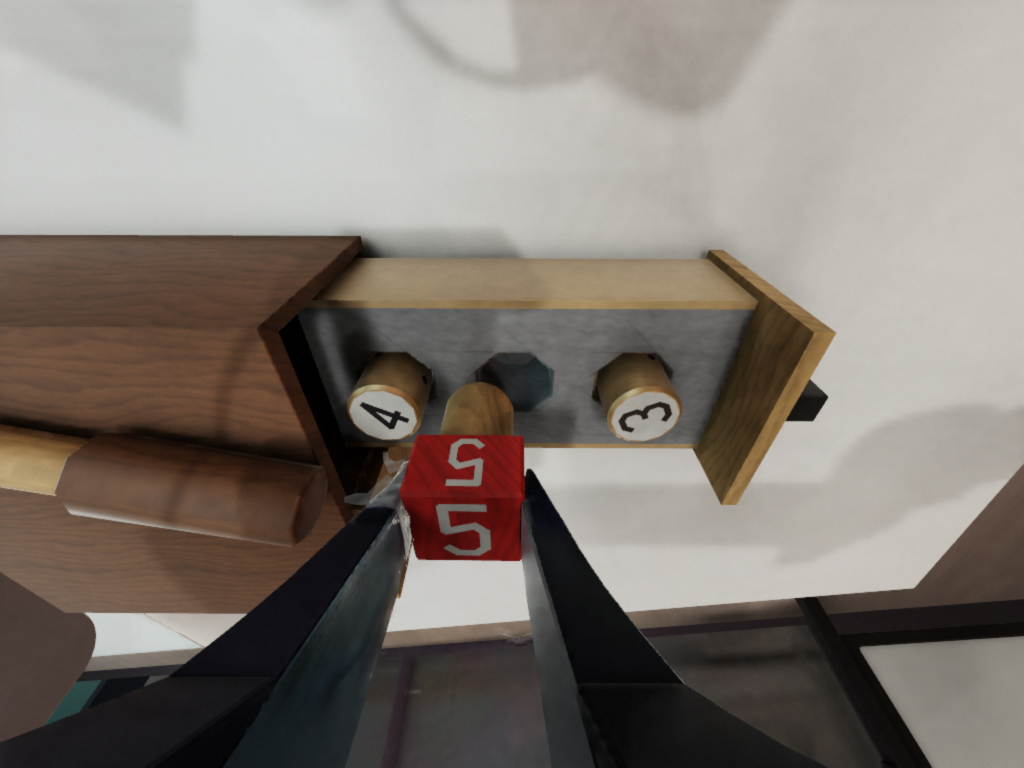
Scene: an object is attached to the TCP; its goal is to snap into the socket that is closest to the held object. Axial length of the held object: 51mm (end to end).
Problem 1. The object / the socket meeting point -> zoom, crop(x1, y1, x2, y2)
crop(350, 290, 610, 550)
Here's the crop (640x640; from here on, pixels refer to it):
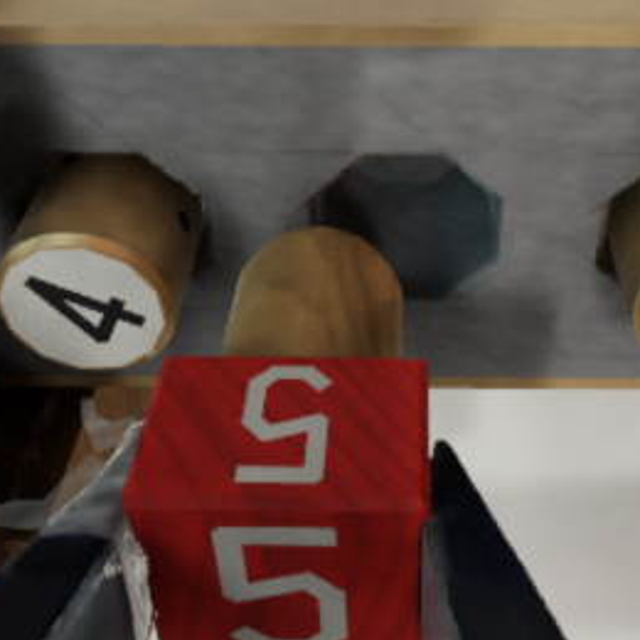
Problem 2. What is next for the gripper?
Shift the object 12.1 mm to the right and 4.5 mm toward the viewer. Then guide it straight in.
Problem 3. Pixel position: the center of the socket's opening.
(405, 233)
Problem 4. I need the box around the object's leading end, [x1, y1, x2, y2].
[247, 222, 396, 338]
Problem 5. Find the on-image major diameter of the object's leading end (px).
150 px
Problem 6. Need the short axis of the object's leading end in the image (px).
114 px
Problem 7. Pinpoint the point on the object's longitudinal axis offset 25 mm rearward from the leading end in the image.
(306, 409)
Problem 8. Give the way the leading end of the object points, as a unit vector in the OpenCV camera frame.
[0.01, -0.59, 0.80]
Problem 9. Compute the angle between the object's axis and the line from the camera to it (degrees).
40°
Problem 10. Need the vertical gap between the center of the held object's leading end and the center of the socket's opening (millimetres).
7.4 mm
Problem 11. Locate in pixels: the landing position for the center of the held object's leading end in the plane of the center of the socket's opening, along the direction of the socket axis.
(325, 252)
